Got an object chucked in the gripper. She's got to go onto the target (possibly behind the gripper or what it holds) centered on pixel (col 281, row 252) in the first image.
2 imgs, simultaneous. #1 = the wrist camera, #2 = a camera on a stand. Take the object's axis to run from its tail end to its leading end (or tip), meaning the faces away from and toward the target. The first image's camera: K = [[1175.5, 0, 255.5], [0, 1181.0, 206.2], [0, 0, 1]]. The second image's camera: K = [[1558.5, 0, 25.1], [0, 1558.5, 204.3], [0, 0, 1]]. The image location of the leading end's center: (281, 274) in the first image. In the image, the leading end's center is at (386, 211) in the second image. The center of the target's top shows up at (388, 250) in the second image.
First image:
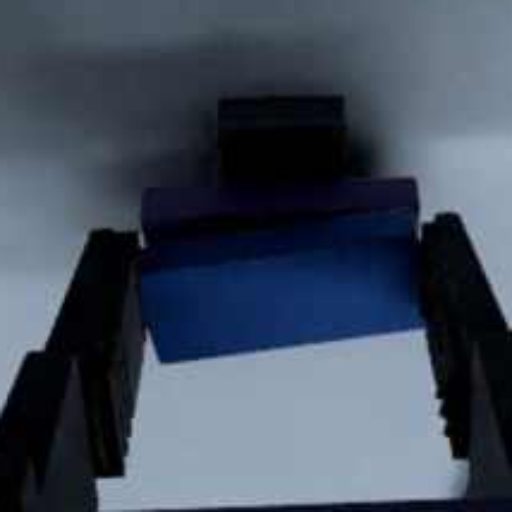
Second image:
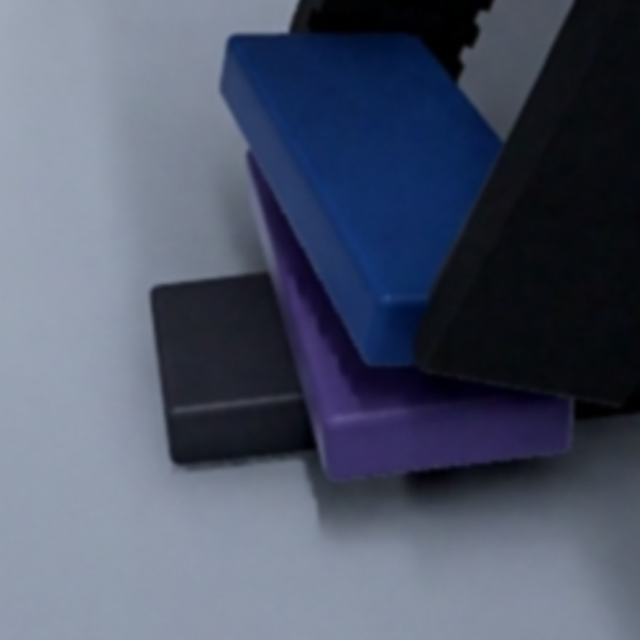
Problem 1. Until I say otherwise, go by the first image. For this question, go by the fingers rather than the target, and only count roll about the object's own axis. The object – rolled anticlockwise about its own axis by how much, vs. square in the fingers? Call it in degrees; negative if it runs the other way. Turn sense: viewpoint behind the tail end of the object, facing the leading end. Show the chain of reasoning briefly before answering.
Across its leading end, its midline runs from (147, 293) to (419, 254)
Square in the fingers, that would run from (144, 280) to (420, 267)
So it's rolled about 7° anticlockwise
=> 7
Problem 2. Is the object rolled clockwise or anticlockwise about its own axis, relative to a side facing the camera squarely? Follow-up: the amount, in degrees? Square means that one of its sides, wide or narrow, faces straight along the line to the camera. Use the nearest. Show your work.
Across its leading end, its midline runs from (147, 293) to (419, 254)
Square to the camera, that would run from (143, 278) to (419, 270)
So it's rolled about 9° anticlockwise
=> 9° anticlockwise
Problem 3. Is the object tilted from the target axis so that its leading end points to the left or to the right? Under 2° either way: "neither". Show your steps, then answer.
Leading end at (281, 274)
10 mm back along its center line: (282, 318)
If it were straight, that would be at (282, 328)
The difference has a component of 0.4 px to the right
At about 6.69 px/mm, that's 0.4 / 6.69 = 0.1 mm
Its tail end leans asin(0.1 / 10) = 1° that way, so its leading end points to the left
=> neither
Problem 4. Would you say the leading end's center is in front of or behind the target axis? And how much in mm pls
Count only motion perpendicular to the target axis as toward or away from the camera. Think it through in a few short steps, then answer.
The first image: leading end at (281, 274), target at (281, 252)
The second image: leading end at (386, 211), target at (388, 250)
Let g be the gap along the axis, d the offset away from the first image's camera, and s the offset to the right in the first image
s ≈ 0.0 mm
In the first image it looks 3.4 mm out along the axis: 0.79 g + 0.61 d = 3.4
In the second image it looks -0.1 mm across the axis (right is positive): -0.98 d + 0.18 s = -0.1
Solving: g = 4.2 mm, d = 0.1 mm
=> 0.1 mm behind
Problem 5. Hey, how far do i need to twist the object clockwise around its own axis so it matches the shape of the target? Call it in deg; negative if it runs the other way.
8
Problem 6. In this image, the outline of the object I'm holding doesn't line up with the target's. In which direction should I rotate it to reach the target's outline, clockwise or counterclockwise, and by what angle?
Clockwise, 8°.
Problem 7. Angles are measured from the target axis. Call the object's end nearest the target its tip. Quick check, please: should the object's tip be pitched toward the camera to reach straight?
Yes
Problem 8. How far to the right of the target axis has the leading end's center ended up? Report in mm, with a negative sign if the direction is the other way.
0.0
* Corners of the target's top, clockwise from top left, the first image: (136, 217), (422, 206), (415, 284), (152, 293)
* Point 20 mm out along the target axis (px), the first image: (283, 360)
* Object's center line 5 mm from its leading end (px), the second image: (398, 162)
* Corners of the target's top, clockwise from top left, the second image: (241, 143), (440, 115), (581, 391), (322, 424)
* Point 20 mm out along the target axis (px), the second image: (383, 51)
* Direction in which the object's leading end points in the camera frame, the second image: [-0.08, 0.84, 0.54]
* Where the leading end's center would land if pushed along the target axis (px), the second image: (387, 250)
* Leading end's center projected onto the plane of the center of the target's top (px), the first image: (281, 252)
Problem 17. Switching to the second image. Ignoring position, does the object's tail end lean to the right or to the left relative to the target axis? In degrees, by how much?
13° right
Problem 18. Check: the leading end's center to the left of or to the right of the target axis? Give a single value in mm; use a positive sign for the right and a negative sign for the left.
-0.1
